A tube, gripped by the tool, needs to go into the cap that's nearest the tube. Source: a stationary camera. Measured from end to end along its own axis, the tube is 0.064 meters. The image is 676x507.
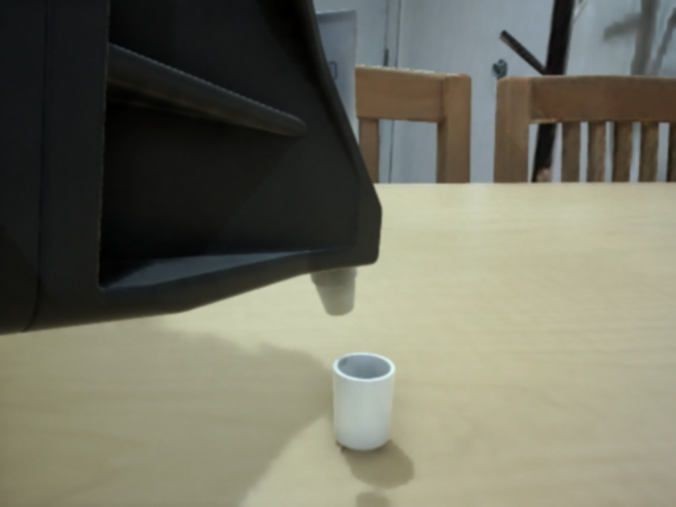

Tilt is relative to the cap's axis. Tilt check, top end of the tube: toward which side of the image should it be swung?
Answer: Right

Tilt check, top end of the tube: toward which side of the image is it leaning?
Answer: Left

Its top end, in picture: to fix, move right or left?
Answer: right

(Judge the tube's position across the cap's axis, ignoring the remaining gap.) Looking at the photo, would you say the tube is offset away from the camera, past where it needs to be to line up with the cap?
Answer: No

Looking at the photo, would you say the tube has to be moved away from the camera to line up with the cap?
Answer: Yes

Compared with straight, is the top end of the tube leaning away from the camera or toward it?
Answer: Toward

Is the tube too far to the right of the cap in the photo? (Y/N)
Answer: N

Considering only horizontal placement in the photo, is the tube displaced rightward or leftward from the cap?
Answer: It's displaced leftward.
